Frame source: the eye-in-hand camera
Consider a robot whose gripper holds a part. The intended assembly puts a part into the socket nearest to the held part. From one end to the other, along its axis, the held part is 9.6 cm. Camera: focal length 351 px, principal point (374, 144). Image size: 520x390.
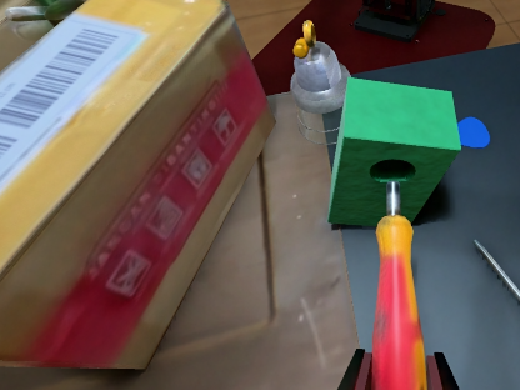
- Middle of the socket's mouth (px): (392, 172)
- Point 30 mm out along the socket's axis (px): (394, 231)
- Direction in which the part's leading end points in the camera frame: [-0.01, -0.92, 0.39]
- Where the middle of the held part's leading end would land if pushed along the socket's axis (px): (392, 169)
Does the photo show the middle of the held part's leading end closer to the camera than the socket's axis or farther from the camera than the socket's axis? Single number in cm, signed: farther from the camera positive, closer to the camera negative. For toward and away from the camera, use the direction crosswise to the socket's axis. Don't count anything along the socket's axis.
-0.22
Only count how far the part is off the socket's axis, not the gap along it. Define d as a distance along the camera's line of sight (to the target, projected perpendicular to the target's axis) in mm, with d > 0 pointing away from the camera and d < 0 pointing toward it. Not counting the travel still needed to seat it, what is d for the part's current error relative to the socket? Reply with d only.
-2.2
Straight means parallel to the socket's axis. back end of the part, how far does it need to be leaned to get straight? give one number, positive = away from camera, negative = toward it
-13°
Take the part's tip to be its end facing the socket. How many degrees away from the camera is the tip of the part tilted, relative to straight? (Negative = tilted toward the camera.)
-13°
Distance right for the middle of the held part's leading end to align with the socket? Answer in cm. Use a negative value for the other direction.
-0.01
